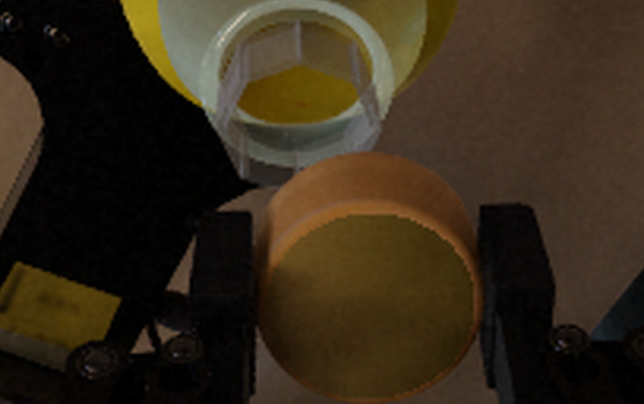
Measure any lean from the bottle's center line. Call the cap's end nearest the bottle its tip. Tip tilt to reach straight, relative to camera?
10.6° toward the camera.

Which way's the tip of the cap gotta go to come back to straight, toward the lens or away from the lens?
Toward

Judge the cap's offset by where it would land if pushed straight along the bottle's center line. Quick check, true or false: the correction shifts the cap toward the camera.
True

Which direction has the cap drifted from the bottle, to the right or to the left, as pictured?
It has drifted to the right.

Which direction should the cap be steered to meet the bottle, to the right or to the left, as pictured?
It should be steered to the left.
